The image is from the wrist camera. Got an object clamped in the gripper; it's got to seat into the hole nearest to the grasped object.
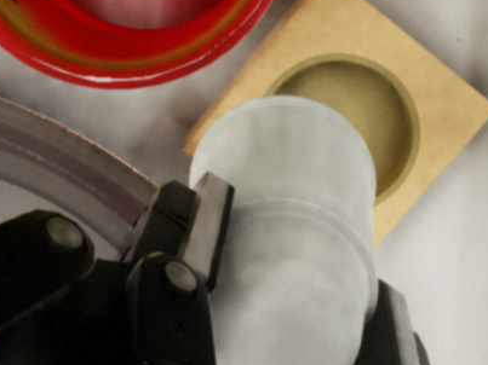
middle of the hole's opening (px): (336, 135)
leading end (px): (282, 181)
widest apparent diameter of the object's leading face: 185 px
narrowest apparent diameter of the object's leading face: 169 px
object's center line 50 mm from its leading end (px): (278, 286)
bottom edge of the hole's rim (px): (334, 209)
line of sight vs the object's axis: 24°
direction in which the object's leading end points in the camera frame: [0.07, -0.26, 0.96]
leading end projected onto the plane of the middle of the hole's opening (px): (273, 121)
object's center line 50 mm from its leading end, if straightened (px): (294, 261)

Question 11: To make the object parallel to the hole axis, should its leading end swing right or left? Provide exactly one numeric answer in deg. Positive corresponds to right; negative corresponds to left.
-3

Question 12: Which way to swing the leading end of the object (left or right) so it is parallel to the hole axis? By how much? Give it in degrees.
left, 3°

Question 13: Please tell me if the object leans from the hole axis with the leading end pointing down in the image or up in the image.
up

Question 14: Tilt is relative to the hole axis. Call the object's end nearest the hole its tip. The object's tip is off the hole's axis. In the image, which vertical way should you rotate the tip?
Down

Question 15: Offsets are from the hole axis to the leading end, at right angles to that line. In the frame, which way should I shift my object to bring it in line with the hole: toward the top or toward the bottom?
bottom

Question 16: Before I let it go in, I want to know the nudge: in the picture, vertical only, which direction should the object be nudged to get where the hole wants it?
Down
